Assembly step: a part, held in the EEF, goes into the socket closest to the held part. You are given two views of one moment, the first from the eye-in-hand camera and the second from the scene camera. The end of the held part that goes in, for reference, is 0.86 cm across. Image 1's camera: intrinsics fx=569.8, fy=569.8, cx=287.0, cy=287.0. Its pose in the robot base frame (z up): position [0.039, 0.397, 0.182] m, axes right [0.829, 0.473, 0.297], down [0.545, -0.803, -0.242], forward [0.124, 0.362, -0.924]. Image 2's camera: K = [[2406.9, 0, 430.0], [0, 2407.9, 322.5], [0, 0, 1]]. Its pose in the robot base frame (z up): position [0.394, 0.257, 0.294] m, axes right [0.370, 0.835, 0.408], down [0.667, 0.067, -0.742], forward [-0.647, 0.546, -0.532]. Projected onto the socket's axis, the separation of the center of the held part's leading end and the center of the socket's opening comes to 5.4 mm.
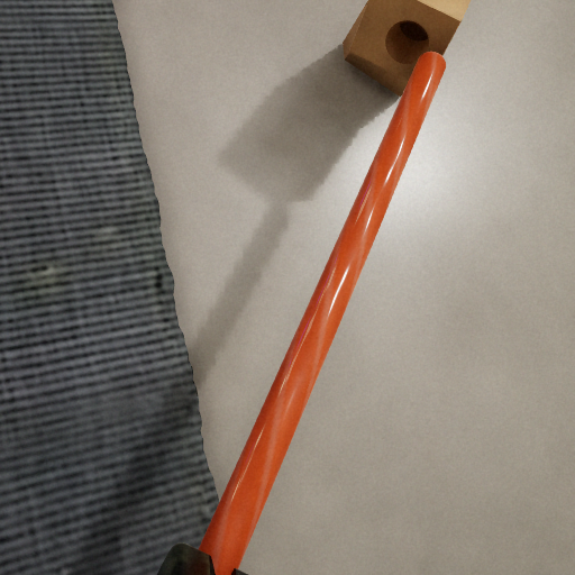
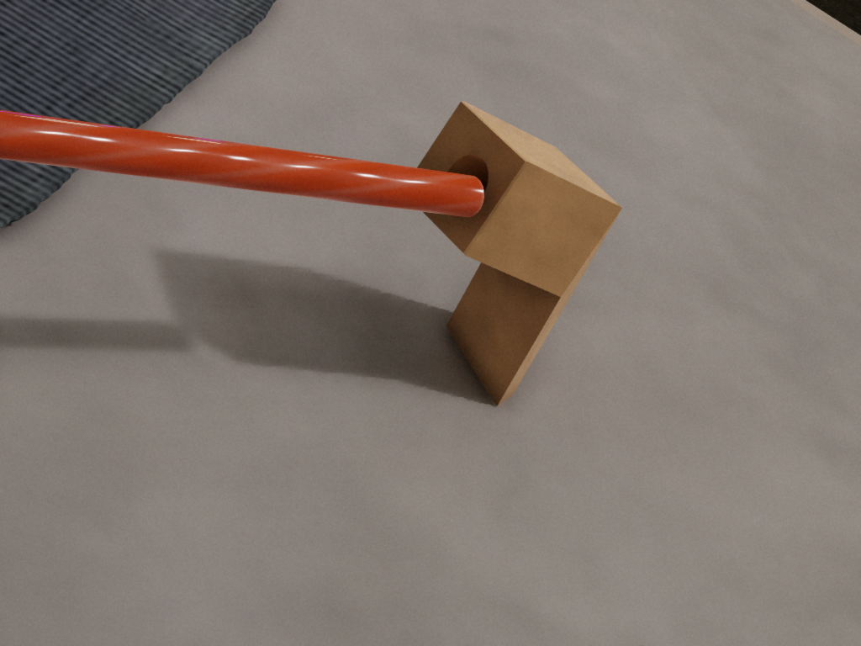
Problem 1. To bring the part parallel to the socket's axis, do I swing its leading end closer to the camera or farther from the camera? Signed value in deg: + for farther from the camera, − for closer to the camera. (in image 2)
1
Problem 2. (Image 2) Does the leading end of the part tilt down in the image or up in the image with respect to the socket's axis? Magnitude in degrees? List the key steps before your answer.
Leading end at (471,196)
50 mm back along its center line: (272,170)
If it were straight, that would be at (295,115)
The difference has a component of 59.7 px down in the image
At about 5.21 px/mm, that's 59.7 / 5.21 = 11.5 mm
Its back end leans asin(11.5 / 50) = 13° that way, so its leading end points up in the image
Answer: 13° up
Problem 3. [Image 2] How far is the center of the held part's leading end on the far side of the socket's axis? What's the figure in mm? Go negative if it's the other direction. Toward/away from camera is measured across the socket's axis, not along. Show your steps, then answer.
Image 2: leading end at (471,196), socket at (464,184)
Image 1: leading end at (432,63), socket at (406,42)
Let g be the gap along the axis, d the offset away from image 2's camera, and s the offset downward in image 2
s ≈ 1.6 mm
In image 2 it looks -2.3 mm out along the axis: 0.74 g + 0.67 d = -2.3
In image 1 it looks 9.5 mm across the axis (right is positive): -0.96 d + 0.29 s = 9.5
Solving: g = 5.4 mm, d = -9.4 mm
Answer: -9.4
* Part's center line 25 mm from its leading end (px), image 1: (406,121)
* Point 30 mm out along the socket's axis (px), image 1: (380,91)
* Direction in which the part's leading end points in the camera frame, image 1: [0.39, -0.82, 0.41]
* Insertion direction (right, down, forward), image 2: [0.68, 0.27, 0.68]
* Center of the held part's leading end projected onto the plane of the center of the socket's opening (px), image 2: (489,204)
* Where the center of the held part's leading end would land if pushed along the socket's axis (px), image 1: (436,54)
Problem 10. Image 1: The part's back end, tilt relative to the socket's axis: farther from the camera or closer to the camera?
Farther
